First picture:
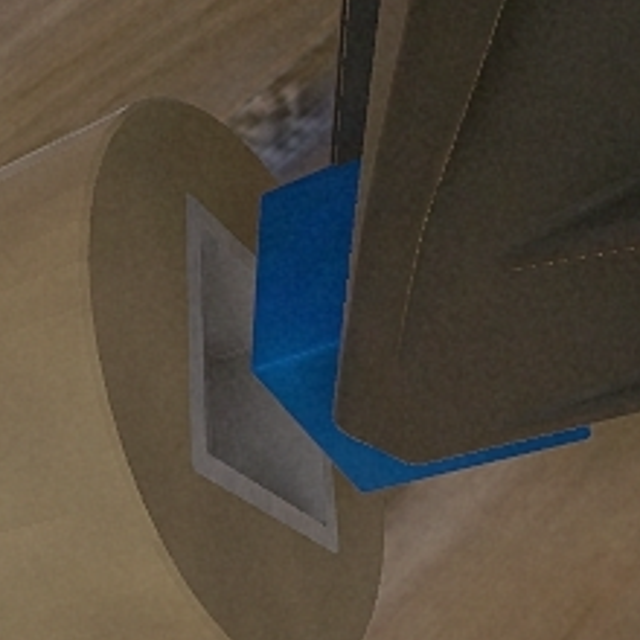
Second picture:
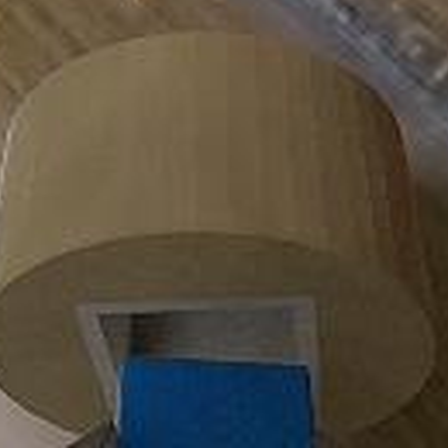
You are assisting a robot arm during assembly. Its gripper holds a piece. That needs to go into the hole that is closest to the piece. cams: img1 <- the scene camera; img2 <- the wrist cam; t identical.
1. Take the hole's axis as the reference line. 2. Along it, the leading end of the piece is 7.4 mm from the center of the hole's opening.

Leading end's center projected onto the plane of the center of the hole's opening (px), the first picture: (250, 363)
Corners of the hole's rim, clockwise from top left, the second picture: (96, 313), (294, 306), (303, 399), (124, 404)
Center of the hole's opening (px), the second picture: (204, 358)
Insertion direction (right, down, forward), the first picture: [-0.83, 0.25, 0.50]

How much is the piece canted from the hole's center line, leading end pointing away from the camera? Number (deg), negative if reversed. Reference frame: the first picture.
0

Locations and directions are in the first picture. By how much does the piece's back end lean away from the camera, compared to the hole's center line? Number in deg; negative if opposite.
0
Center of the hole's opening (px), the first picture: (266, 380)
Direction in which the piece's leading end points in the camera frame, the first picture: [-0.83, 0.26, 0.50]
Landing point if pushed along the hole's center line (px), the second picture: (206, 346)
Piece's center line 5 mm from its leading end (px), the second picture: (207, 441)

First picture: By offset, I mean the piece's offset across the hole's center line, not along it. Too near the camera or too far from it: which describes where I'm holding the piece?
Too near the camera.

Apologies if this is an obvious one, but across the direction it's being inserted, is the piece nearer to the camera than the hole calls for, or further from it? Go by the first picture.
nearer
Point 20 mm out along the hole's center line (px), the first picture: (430, 331)

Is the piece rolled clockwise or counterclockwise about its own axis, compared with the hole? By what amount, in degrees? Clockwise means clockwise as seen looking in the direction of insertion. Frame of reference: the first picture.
12° clockwise

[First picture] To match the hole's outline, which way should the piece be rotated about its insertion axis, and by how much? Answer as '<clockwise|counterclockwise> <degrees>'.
counterclockwise 12

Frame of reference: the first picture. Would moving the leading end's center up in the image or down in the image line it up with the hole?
Down
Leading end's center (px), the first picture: (309, 345)
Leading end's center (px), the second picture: (206, 401)
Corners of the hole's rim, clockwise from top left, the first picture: (199, 222), (311, 326), (327, 527), (205, 452)
